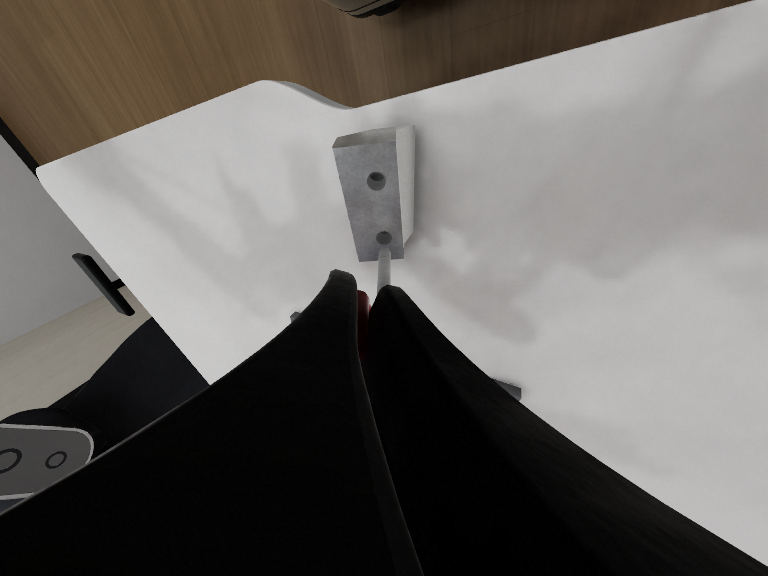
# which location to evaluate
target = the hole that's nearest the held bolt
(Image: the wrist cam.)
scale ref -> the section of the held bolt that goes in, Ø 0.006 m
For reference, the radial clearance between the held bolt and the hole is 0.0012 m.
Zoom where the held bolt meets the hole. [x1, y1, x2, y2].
[340, 200, 440, 300]
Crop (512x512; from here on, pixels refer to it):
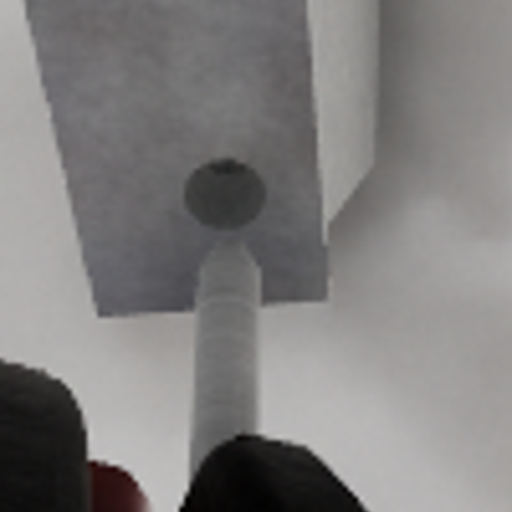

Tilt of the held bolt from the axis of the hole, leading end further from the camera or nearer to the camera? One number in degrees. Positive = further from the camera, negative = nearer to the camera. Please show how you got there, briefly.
If it were straight, the held bolt would be seen about 36° from end-on
It's seen about 41° from end-on
Its tail end leans 41 - 36 = 5° further from the camera, so its leading end points nearer to the camera
=> -5

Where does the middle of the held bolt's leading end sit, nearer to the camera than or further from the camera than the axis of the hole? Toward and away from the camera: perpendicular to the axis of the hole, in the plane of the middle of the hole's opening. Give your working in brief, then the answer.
Leading end at (229, 247), hole at (225, 195)
Gap along the axis ≈ 6.1 mm
Pushed straight in, it lands at (231, 212)
Its miss has a component of 16.2 px further from the camera
Scale that way ≈ 8.27 px/mm
Offset = 16.2 / 8.27 = 2.0 mm
=> further

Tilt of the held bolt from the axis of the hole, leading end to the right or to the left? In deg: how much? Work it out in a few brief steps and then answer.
Leading end at (229, 247)
20 mm back along its center line: (225, 397)
If it were straight, that would be at (225, 383)
The difference has a component of 1.1 px to the right
At about 11.3 px/mm, that's 1.1 / 11.3 = 0.1 mm
Its tail end leans asin(0.1 / 20) = 0° that way
=> 0°
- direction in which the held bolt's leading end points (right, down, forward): [0.02, -0.77, 0.64]
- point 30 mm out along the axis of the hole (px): (216, 397)
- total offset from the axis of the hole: 2.1 mm
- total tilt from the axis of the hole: 5°
